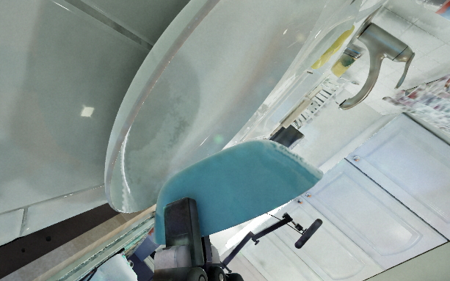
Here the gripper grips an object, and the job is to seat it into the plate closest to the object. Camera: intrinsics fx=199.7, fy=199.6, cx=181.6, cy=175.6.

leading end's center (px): (209, 158)

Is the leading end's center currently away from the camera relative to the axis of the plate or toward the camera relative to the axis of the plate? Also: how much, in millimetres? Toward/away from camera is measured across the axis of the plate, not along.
Unclear from this view: probably between 2.0 mm away and 16.0 mm away. A closer look or another angle would help.
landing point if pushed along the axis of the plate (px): (198, 148)
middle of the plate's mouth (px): (219, 122)

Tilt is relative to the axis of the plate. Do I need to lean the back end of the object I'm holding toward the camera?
Yes.
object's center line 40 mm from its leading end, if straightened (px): (243, 190)
